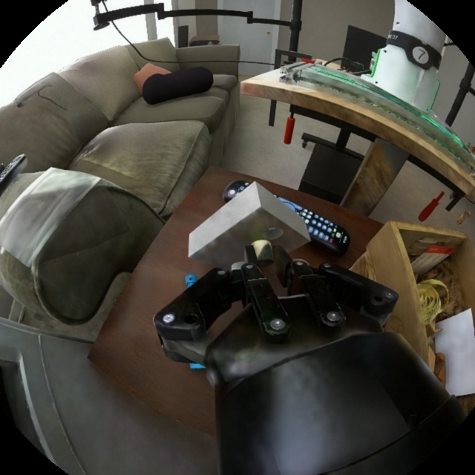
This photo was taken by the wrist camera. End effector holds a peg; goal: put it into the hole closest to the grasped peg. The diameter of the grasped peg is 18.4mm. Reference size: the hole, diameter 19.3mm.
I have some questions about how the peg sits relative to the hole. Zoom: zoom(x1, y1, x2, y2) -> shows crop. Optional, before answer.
zoom(220, 190, 320, 290)
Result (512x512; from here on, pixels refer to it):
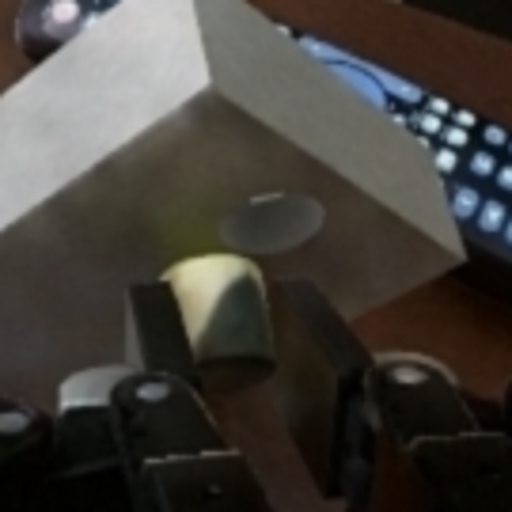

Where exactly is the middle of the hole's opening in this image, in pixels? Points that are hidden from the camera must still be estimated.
[271, 224]

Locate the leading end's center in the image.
[208, 275]

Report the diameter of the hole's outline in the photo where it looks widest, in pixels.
108

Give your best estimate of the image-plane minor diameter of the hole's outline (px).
58

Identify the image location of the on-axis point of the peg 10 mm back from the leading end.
[216, 327]

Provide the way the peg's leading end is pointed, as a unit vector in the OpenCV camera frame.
[-0.08, -0.87, 0.48]

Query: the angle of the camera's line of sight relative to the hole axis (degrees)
58

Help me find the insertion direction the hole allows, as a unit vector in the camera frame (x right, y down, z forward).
[-0.09, -0.84, 0.54]

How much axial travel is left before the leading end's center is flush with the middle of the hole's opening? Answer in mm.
6.6 mm

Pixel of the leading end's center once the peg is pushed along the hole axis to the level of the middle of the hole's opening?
[203, 244]

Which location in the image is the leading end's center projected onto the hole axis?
[278, 255]
